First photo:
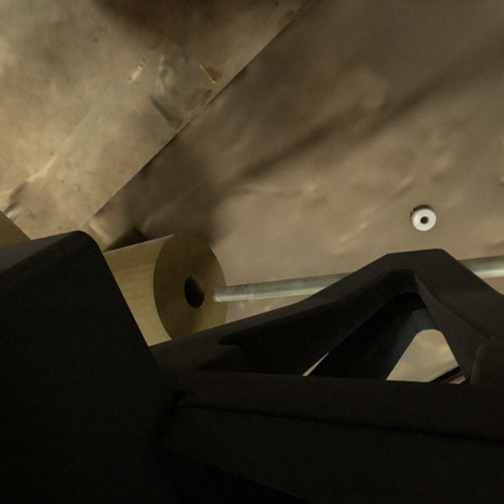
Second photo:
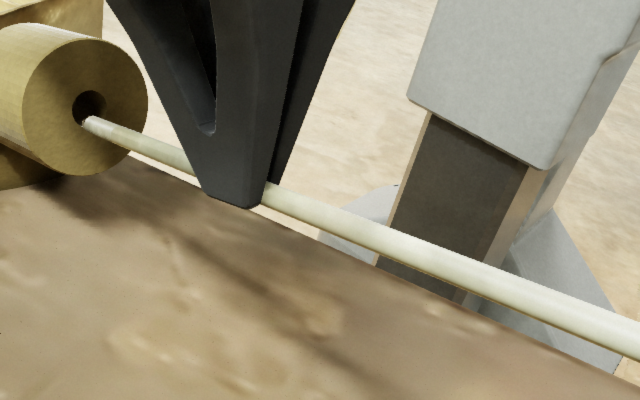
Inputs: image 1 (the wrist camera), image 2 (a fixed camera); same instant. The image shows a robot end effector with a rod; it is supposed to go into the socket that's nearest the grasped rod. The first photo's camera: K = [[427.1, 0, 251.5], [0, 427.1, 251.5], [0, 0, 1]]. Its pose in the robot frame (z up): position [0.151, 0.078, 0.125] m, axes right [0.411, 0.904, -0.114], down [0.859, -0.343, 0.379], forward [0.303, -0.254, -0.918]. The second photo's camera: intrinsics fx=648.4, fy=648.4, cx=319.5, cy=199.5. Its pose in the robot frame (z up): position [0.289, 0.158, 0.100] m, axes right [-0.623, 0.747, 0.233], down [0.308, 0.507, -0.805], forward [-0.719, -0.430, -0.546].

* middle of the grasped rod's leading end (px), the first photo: (212, 295)
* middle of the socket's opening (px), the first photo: (194, 291)
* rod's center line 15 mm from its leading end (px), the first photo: (253, 291)
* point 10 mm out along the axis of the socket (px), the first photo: (221, 287)
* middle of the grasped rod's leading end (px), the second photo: (87, 122)
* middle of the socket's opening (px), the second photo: (89, 109)
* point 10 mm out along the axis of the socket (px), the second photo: (110, 117)
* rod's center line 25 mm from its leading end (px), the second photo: (138, 143)
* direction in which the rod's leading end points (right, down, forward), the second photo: [-0.72, -0.27, 0.64]
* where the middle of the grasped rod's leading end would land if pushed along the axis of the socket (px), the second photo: (79, 119)
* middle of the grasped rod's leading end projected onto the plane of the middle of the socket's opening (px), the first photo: (202, 296)
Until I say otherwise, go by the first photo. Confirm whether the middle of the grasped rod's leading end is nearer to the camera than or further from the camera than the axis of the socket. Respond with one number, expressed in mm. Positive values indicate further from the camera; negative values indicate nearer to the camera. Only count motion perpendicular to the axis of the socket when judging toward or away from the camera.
+3
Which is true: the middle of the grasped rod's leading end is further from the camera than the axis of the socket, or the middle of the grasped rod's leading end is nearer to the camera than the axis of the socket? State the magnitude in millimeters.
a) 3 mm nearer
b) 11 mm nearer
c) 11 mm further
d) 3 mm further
d
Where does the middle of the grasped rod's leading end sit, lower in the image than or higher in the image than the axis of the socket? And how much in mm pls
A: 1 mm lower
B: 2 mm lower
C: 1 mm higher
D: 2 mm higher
B
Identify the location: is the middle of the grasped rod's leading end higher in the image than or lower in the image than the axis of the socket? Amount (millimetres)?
lower, 2 mm
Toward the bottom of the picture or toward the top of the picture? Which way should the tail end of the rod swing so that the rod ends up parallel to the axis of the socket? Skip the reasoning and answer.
up
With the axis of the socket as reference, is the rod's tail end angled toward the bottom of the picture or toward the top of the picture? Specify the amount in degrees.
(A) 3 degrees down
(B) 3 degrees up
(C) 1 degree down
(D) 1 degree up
A
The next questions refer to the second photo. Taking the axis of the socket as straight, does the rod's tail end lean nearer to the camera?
yes
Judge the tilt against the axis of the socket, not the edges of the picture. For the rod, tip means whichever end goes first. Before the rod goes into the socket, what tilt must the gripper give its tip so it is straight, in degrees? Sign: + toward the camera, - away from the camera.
+3°
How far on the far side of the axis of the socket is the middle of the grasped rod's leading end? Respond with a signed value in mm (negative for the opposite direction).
-2
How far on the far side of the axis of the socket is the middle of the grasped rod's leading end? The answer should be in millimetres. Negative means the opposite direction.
-2
